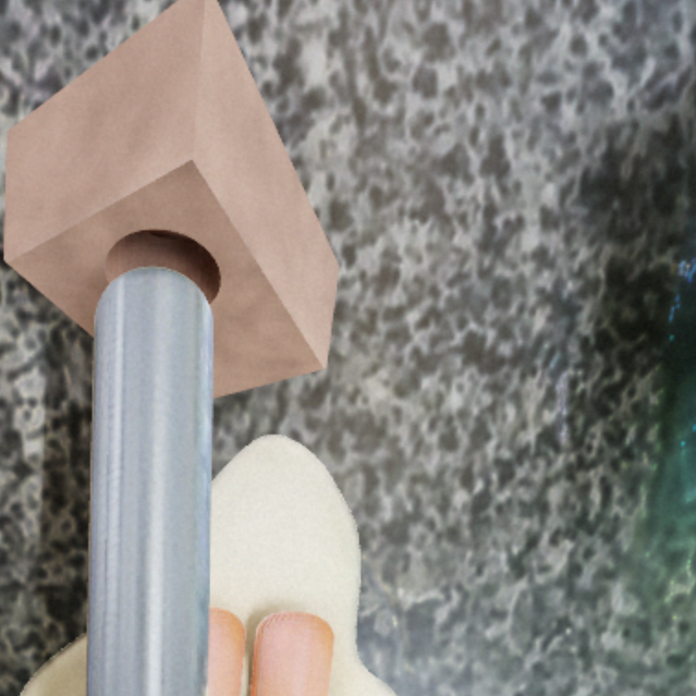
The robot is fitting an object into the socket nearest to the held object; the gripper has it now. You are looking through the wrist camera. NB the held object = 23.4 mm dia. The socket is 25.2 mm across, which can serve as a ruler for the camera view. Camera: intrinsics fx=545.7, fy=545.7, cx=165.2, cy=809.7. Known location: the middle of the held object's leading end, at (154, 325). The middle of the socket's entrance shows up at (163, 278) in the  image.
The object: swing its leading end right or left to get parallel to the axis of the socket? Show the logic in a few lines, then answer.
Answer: Leading end at (154, 325)
50 mm back along its center line: (149, 575)
If it were straight, that would be at (135, 593)
The difference has a component of 12.7 px right
At about 4.9 px/mm, that's 12.7 / 4.9 = 2.6 mm
Its back end leans asin(2.6 / 50) = 3° that way, so its leading end points left
=> right
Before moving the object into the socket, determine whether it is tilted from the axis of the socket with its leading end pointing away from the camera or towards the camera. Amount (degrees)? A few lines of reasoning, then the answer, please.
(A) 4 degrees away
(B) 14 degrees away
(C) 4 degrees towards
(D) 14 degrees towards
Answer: If it were straight, the object would be seen about 60° from end-on
It's seen about 46° from end-on
Its back end leans 60 - 46 = 14° towards the camera, so its leading end points away from the camera
=> B
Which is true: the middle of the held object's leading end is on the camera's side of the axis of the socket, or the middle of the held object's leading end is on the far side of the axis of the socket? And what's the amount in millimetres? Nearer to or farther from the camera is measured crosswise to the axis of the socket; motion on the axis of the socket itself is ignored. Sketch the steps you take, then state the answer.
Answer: Leading end at (154, 325), socket at (163, 278)
Gap along the axis ≈ 17.8 mm
Pushed straight in, it lands at (161, 217)
Its miss has a component of 59.5 px towards the camera
Scale that way ≈ 3.9 px/mm
Offset = 59.5 / 3.9 = 15.3 mm
=> camera's side, 15.3 mm
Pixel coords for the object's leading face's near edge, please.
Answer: (157, 264)
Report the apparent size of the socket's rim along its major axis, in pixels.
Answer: 117 px
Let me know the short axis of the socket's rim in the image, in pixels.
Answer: 86 px
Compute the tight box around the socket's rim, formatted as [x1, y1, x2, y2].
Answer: [105, 229, 220, 317]
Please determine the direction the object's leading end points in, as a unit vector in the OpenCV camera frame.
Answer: [0.02, -1.00, 0.03]
